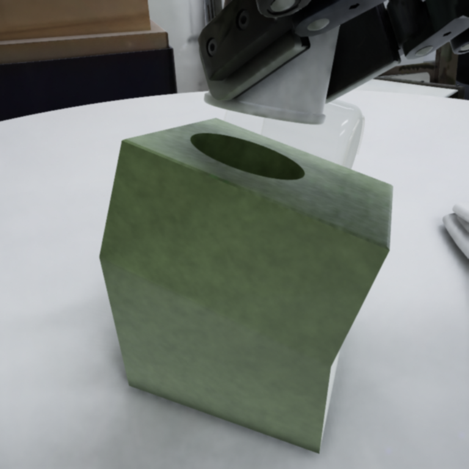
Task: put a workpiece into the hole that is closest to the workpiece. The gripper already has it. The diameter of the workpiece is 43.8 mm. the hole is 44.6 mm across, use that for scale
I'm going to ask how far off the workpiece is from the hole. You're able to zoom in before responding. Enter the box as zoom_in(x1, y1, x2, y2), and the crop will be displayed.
zoom_in(110, 0, 370, 260)
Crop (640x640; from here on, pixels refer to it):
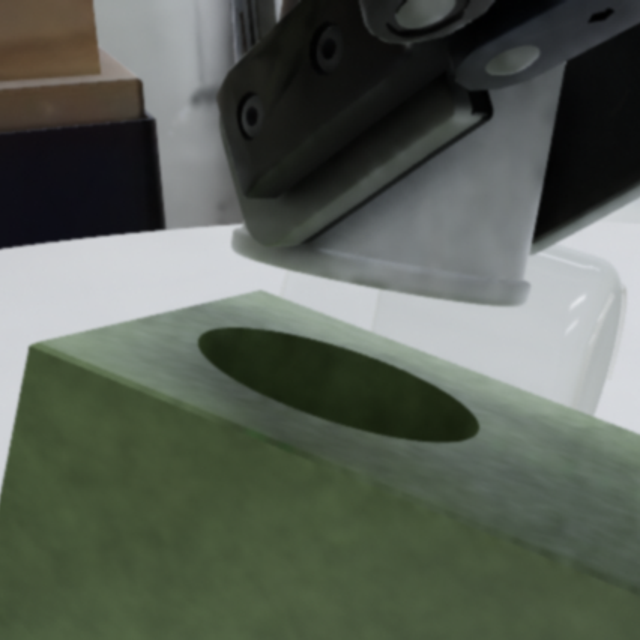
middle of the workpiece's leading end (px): (377, 280)
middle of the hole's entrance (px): (340, 380)
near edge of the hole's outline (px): (327, 420)
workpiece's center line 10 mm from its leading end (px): (391, 210)
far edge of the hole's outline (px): (350, 349)
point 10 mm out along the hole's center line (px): (360, 317)
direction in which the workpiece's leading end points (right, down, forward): [-0.19, 0.92, 0.33]
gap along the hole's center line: 15.9 mm
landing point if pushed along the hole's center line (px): (344, 382)

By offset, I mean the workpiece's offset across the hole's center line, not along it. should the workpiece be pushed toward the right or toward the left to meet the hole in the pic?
toward the left

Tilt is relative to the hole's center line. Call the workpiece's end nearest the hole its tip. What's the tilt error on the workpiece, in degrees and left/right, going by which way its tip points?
6.2° right

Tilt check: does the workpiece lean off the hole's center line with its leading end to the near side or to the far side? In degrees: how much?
near side, 4.8 deg
